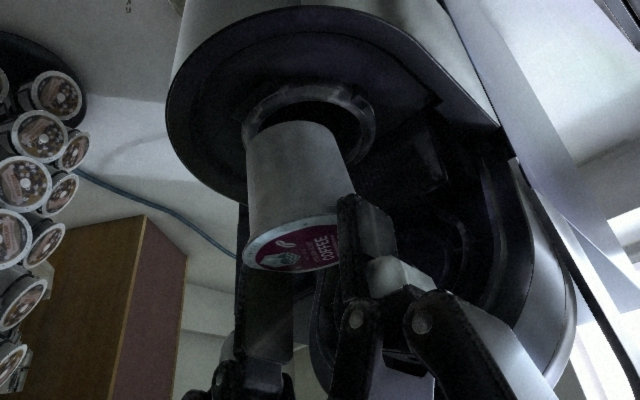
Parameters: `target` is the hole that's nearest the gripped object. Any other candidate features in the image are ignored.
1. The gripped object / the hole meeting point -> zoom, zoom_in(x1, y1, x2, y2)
zoom_in(110, 30, 400, 320)
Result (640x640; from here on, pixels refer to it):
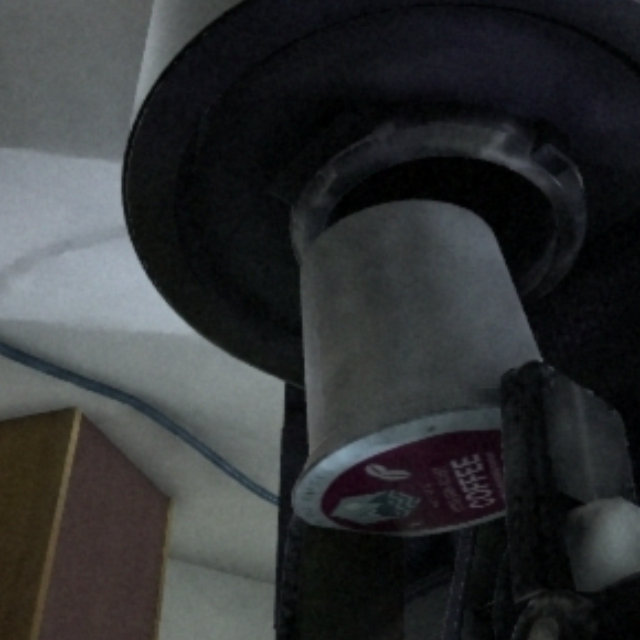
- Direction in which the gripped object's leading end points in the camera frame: [-0.20, -0.86, 0.47]
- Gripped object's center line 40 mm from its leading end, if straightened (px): (409, 446)
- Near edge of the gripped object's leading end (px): (393, 198)
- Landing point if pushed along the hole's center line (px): (398, 242)
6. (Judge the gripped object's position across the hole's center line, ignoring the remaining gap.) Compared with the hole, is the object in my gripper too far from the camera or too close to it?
It's too close to the camera.
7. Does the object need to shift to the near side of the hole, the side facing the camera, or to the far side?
far
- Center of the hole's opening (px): (441, 249)
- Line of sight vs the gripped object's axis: 54°
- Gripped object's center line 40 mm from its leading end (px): (440, 455)
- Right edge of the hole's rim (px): (560, 241)
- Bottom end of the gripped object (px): (399, 263)
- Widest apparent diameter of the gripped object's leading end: 199 px
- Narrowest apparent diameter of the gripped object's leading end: 118 px
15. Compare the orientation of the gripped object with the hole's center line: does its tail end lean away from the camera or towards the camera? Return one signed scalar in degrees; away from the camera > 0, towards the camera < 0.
+7
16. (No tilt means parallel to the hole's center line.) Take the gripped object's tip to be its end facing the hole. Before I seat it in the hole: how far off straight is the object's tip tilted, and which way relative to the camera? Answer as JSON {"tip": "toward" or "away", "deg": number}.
{"tip": "toward", "deg": 7}
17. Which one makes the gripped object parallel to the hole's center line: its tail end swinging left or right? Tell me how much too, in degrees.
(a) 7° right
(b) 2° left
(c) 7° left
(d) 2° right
c
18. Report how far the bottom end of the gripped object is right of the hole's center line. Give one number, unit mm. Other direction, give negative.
-8.2
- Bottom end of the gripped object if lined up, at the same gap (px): (443, 269)
